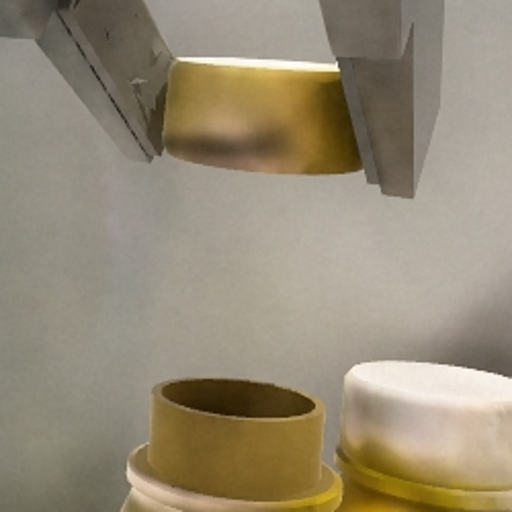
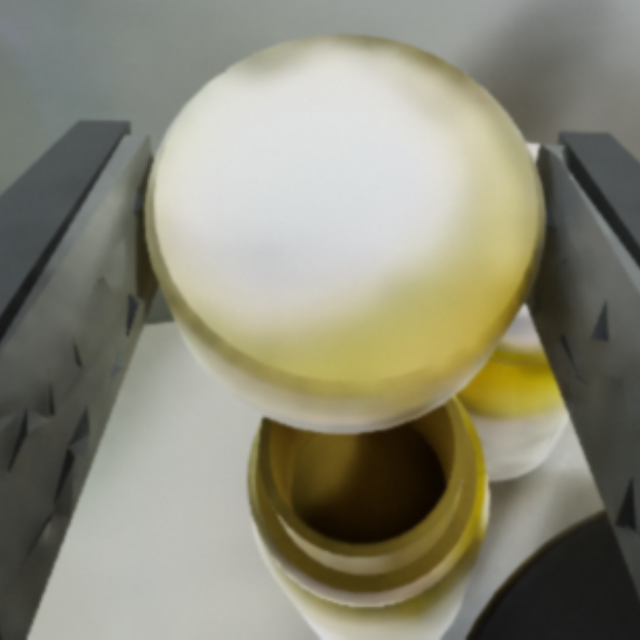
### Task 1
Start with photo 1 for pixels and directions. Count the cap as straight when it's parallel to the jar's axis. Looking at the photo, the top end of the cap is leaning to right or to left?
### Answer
right
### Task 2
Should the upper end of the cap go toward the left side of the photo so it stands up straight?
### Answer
Yes
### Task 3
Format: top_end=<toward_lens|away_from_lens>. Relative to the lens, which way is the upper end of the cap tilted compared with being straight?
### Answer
top_end=toward_lens
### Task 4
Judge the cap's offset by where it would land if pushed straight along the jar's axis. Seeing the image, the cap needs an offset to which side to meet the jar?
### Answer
The left
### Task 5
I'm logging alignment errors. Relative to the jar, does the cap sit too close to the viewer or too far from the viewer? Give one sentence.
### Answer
It sits too far from the viewer.
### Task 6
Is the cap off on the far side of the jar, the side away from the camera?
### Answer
Yes
